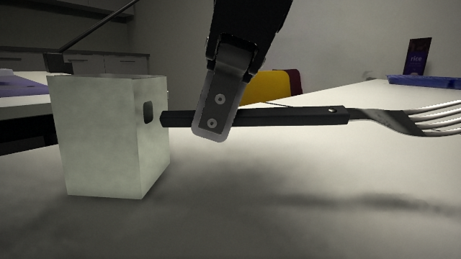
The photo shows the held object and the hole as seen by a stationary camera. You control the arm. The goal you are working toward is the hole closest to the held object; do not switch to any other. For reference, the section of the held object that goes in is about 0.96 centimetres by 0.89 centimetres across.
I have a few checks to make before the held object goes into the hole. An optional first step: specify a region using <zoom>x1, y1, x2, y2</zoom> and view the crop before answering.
<zoom>120, 70, 220, 170</zoom>
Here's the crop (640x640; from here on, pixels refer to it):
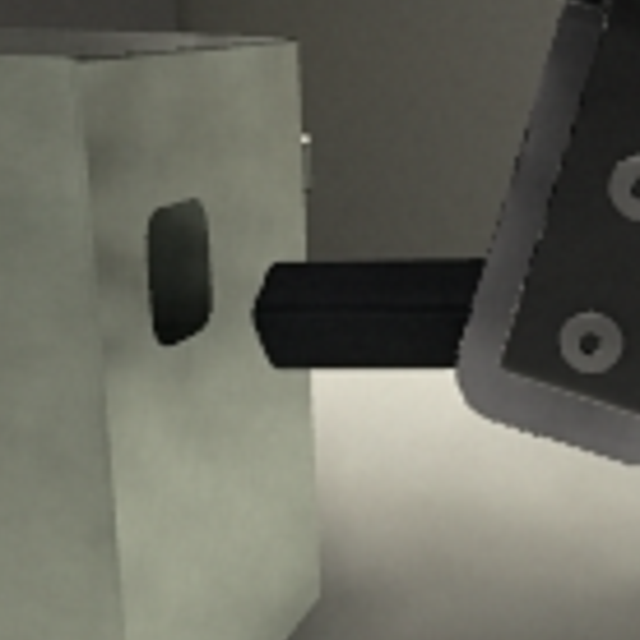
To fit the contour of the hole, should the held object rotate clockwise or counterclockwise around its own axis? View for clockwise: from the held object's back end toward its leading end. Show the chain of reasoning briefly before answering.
Across its leading end, its midline runs from (257, 283) to (280, 349)
Matched to the hole, that would run from (264, 273) to (274, 359)
So it's rolled about 29° counterclockwise
So: Clockwise
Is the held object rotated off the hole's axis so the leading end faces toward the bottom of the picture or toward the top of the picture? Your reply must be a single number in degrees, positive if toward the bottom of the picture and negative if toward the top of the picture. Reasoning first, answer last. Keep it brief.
Leading end at (269, 317)
10 mm back along its center line: (371, 314)
If it were straight, that would be at (371, 321)
The difference has a component of 7.2 px toward the top of the picture
At about 10.3 px/mm, that's 7.2 / 10.3 = 0.7 mm
Its back end leans asin(0.7 / 10) = 4° that way, so its leading end points toward the bottom of the picture
So: 4
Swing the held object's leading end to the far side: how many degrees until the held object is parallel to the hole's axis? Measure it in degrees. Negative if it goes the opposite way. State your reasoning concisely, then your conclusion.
Leading end at (269, 317)
10 mm back along its center line: (371, 314)
If it were straight, that would be at (371, 321)
The difference has a component of 0.0 px to the far side
At about 2.94 px/mm, that's 0.0 / 2.94 = 0.0 mm
Its back end leans asin(0.0 / 10) = 0° that way
So: 0
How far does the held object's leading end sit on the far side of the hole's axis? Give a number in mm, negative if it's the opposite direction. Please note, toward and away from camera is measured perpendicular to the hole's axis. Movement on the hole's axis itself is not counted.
5.6
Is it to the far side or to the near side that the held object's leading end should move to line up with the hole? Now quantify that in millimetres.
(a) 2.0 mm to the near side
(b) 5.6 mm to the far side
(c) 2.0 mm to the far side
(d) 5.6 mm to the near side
d
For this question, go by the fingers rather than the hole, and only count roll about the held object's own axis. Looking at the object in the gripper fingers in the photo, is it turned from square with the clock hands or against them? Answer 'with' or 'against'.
against
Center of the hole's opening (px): (181, 272)
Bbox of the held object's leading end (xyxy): [245, 253, 291, 380]
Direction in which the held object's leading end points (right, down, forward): [-1.00, 0.02, 0.05]
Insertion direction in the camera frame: [-1.00, -0.05, 0.04]
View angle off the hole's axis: 67 degrees
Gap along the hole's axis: 6.4 mm
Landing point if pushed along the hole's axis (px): (204, 314)
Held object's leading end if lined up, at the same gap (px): (249, 275)
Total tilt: 4 degrees
